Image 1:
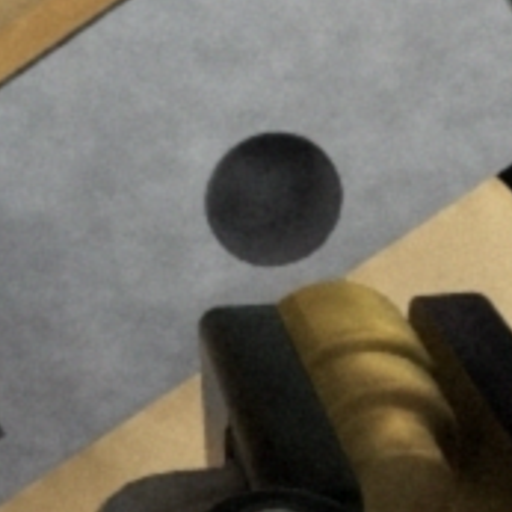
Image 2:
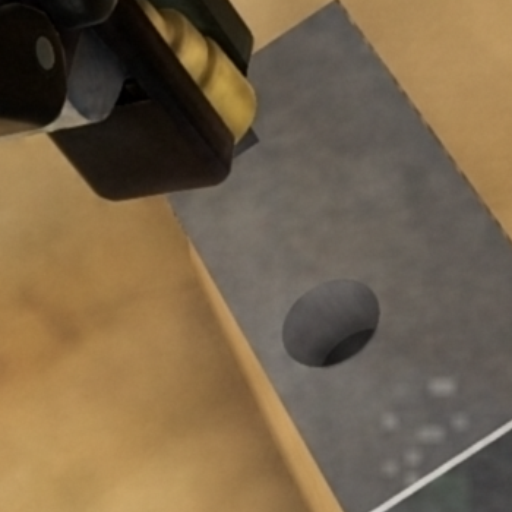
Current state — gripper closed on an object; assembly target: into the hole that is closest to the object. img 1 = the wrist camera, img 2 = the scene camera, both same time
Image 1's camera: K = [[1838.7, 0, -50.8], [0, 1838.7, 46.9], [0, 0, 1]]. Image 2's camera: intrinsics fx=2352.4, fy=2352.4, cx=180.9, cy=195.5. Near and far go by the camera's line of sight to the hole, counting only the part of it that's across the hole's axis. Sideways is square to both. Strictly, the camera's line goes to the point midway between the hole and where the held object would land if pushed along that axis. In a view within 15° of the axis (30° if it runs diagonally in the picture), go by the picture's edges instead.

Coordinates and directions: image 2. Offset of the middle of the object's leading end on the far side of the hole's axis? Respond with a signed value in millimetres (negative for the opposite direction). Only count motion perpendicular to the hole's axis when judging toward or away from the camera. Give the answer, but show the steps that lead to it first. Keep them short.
Image 2: leading end at (209, 121), hole at (330, 322)
Image 1: leading end at (328, 357), hole at (273, 200)
Let g be the gap along the axis, d the offset away from image 2's camera, and s the offset to the right in image 2
s ≈ 3.0 mm
In image 2 it looks 33.0 mm out along the axis: 0.65 g + 0.76 d = 33.0
In image 1 it looks -3.9 mm across the axis (right is positive): -1.0 d - 0.07 s = -3.9
Solving: g = 46.5 mm, d = 3.7 mm
Answer: 3.7
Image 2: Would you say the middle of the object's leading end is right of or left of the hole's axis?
Right
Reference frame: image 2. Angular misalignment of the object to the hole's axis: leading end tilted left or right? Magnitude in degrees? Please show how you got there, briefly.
Leading end at (209, 121)
10 mm back along its center line: (174, 79)
If it were straight, that would be at (178, 78)
The difference has a component of 3.8 px left
At about 7.22 px/mm, that's 3.8 / 7.22 = 0.5 mm
Its rear end leans asin(0.5 / 10) = 3° that way, so its leading end points right
Answer: 3° right
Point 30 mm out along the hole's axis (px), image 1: (336, 292)
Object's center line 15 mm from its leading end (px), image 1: (372, 438)
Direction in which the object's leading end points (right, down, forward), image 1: [-0.04, -0.29, 0.96]
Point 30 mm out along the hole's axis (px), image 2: (250, 213)
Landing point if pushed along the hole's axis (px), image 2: (335, 297)
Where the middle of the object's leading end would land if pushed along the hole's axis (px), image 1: (233, 200)
